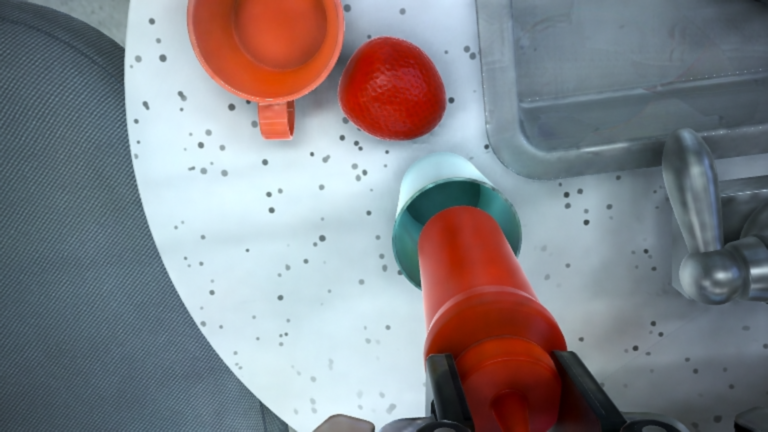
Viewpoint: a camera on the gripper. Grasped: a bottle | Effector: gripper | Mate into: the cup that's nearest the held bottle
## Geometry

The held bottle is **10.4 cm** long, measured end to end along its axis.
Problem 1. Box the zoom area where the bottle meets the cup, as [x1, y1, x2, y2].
[270, 102, 600, 432]
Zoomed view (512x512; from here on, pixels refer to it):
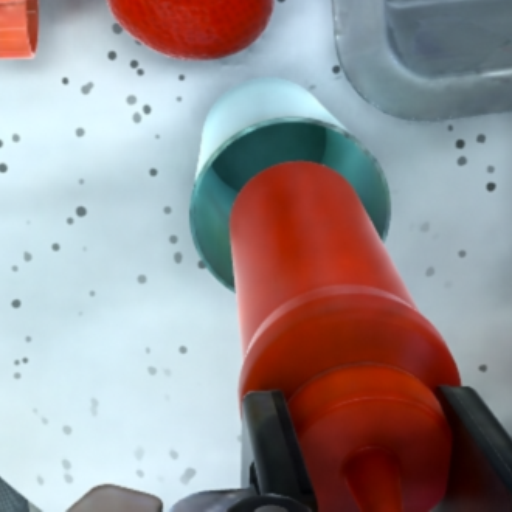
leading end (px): (294,219)
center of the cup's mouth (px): (290,215)
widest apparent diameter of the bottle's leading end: 133 px
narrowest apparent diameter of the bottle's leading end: 118 px
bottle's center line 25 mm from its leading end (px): (310,270)
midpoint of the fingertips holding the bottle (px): (356,442)
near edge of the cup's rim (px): (261,127)
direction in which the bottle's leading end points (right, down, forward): [-0.02, -0.39, 0.92]
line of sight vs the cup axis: 21 degrees
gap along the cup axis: 4 mm
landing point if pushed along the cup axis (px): (293,214)
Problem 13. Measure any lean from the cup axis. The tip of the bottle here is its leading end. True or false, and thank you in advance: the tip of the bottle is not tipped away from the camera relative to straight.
True
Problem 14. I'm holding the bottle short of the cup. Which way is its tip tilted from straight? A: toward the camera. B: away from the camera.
A
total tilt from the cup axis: 5 degrees
